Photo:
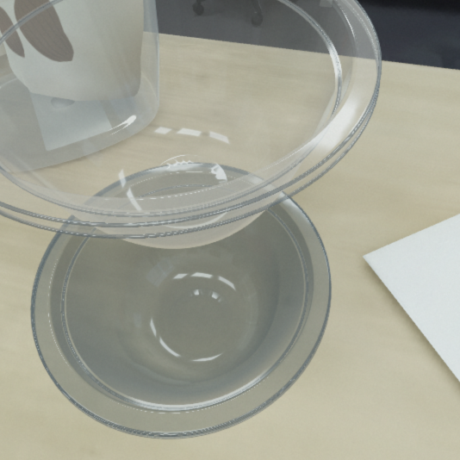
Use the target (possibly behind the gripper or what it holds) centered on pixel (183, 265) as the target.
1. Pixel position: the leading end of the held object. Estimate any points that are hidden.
(187, 186)
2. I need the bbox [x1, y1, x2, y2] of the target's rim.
[50, 172, 313, 410]
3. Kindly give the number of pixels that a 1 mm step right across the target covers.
3.1
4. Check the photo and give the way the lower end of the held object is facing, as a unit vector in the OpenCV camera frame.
[0.00, 0.44, 0.90]
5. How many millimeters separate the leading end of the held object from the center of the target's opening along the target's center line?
4.2 mm
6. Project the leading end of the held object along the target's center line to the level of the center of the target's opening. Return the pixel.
(188, 194)
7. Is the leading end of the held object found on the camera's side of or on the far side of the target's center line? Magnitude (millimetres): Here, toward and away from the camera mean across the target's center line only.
Far side, 29.9 mm
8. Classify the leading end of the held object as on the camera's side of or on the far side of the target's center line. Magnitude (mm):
Far side, 29.9 mm
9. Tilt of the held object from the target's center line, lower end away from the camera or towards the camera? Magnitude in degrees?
Away, 5.4 degrees
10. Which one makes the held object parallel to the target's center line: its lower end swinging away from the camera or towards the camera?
Towards
